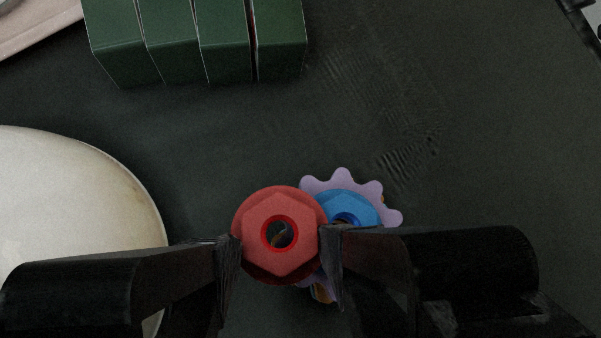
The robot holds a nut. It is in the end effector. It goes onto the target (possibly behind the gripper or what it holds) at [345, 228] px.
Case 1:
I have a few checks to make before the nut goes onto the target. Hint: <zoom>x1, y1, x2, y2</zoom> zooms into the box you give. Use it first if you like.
<zoom>60, 8, 390, 338</zoom>
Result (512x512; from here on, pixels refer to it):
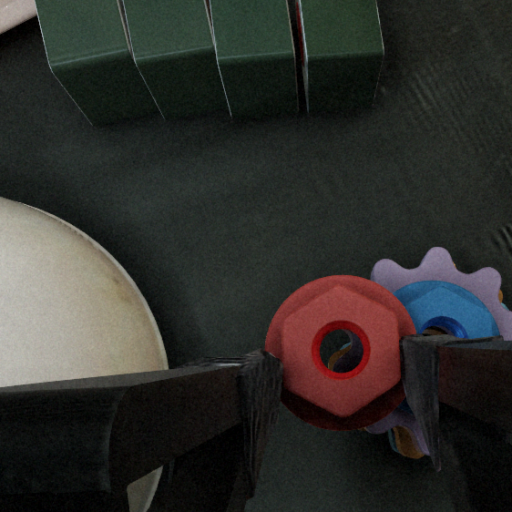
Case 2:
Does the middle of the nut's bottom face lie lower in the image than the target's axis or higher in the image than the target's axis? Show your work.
Leading end at [342, 351], target at [443, 342]
Gap along the axis ≈ 2.7 mm
Pushed straight on, it lands at [341, 352]
Its miss has a component of 11.3 px down in the image
Scale that way ≈ 4.33 px/mm
Offset = 11.3 / 4.33 = 2.6 mm
Answer: Lower
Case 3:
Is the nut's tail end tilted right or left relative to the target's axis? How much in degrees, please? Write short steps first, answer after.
Leading end at [342, 351]
10 mm back along its center line: [341, 350]
If it were straight, that would be at [344, 347]
The difference has a component of 2.8 px left
At about 4.71 px/mm, that's 2.8 / 4.71 = 0.6 mm
Its tail end leans asin(0.6 / 10) = 3° that way, so its leading end points right
Answer: 3 degrees left
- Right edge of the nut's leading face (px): [418, 352]
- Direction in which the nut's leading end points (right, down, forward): [-0.03, 0.17, 0.98]
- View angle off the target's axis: 12 degrees
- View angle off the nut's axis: 2 degrees
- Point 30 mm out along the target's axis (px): [472, 325]
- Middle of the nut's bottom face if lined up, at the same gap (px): [445, 341]
